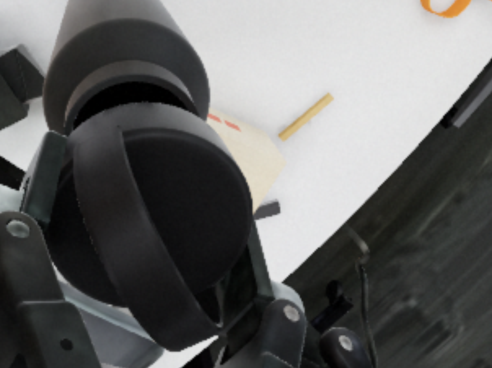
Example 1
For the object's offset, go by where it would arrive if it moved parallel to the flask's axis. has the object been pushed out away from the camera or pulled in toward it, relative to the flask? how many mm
pushed out away from the camera, 3 mm

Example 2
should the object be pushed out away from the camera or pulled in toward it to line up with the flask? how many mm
pulled in toward the camera, 3 mm

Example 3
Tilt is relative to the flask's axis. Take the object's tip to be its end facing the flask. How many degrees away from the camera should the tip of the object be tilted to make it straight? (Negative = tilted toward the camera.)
-3.5°

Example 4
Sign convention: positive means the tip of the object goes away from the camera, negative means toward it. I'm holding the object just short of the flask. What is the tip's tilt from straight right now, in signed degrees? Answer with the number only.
3.5

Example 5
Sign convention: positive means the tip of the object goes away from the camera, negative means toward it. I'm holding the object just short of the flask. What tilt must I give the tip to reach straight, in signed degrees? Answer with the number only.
-3.5
